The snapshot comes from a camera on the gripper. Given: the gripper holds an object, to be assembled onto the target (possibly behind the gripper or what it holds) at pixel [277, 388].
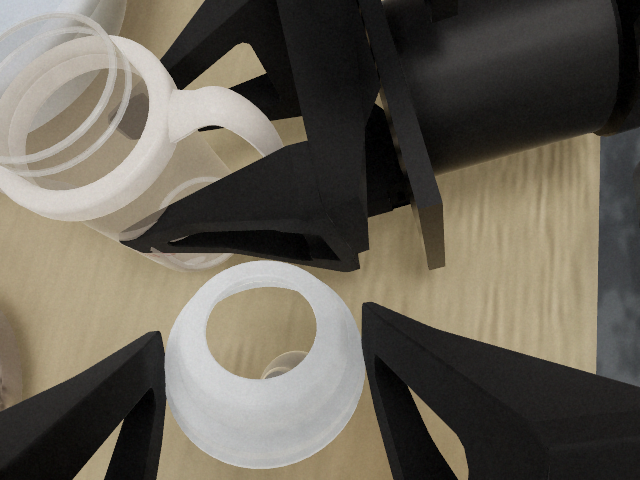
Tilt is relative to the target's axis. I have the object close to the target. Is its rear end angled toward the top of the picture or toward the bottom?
Top

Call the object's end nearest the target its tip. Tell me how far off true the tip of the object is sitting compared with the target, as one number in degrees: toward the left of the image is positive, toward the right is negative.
12°

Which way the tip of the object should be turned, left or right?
It should be turned to the right.

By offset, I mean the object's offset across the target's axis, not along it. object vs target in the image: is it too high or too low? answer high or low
high

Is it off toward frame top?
Yes

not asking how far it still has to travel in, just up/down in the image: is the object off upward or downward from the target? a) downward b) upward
b
